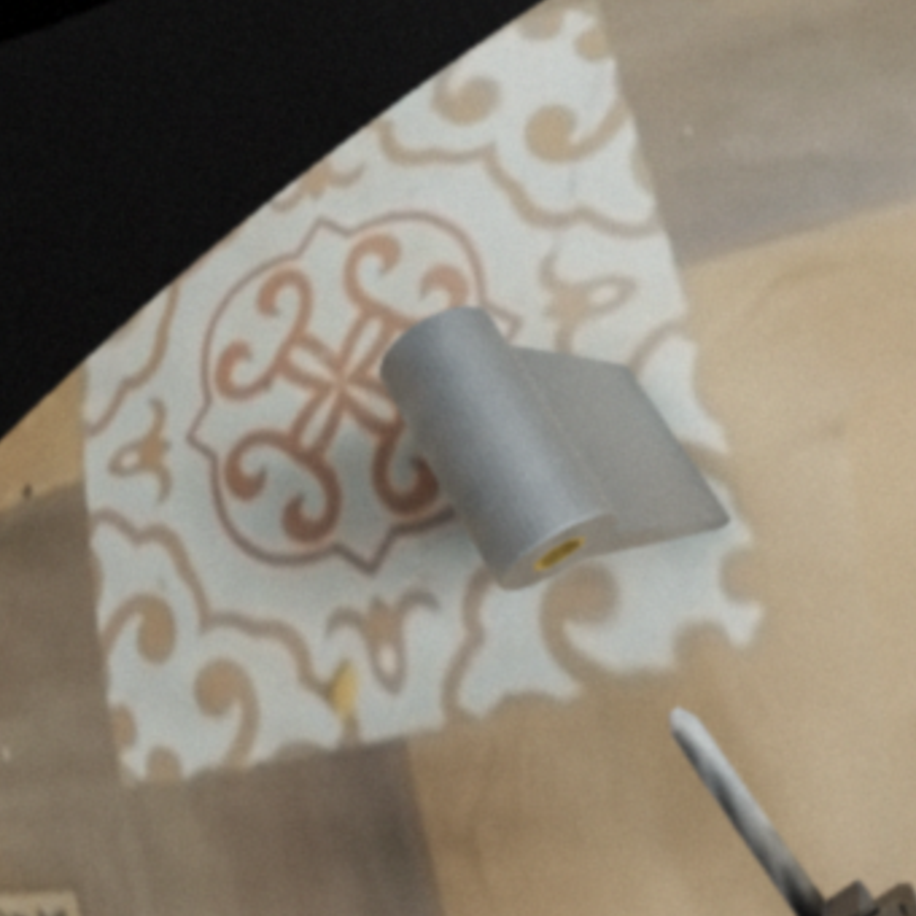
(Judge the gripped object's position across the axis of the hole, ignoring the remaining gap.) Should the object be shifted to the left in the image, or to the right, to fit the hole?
It should be shifted to the left.

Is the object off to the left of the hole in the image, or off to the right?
It's off to the right.

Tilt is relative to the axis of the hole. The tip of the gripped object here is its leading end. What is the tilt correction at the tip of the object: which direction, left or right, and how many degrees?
Right, 1.6°

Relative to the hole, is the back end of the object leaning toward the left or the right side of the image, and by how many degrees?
Toward the right side, 1.6 degrees
